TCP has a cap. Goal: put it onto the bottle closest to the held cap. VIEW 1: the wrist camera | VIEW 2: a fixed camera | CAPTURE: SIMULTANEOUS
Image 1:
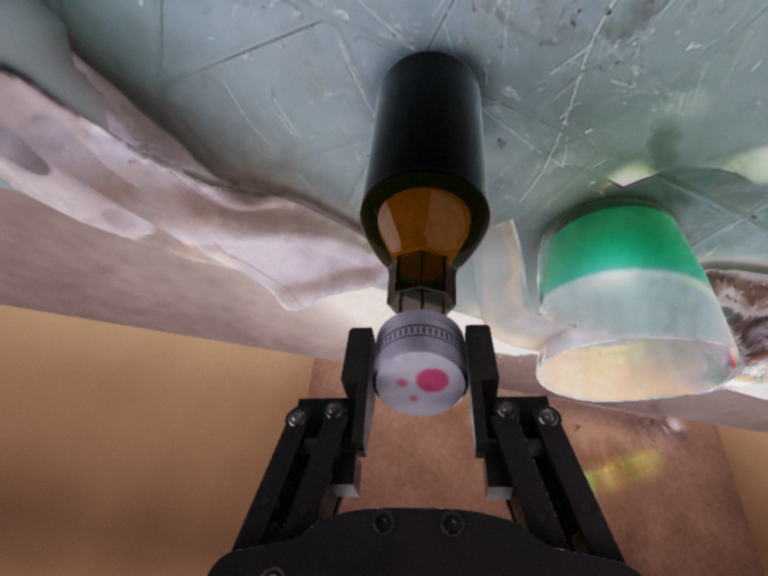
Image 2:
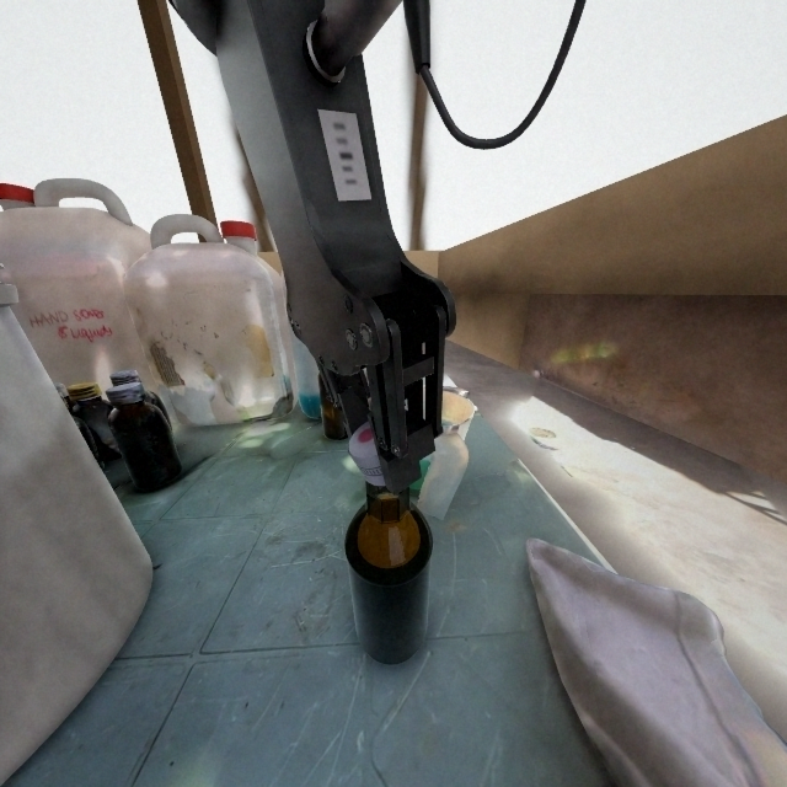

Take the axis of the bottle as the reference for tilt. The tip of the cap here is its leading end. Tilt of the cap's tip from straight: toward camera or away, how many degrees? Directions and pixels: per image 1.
Away, 24°

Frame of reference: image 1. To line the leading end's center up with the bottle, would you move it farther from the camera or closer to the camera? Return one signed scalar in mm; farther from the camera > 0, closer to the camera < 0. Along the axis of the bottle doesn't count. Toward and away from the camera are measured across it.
-2

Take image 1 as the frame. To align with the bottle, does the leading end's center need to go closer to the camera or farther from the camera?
closer

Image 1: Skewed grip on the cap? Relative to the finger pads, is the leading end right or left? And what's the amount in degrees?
0°
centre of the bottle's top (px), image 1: (421, 304)
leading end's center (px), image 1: (420, 344)
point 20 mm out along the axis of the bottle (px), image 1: (419, 358)
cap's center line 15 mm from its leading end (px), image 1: (420, 377)
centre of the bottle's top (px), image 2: (387, 484)
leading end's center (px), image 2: (389, 461)
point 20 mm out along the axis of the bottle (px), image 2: (386, 452)
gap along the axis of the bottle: 14 mm
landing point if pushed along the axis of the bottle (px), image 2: (389, 483)
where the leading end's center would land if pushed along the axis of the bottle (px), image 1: (421, 307)

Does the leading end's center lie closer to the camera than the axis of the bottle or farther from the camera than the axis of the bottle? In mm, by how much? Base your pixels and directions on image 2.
farther, 1 mm

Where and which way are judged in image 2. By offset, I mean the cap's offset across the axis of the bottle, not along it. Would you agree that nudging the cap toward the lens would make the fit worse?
No
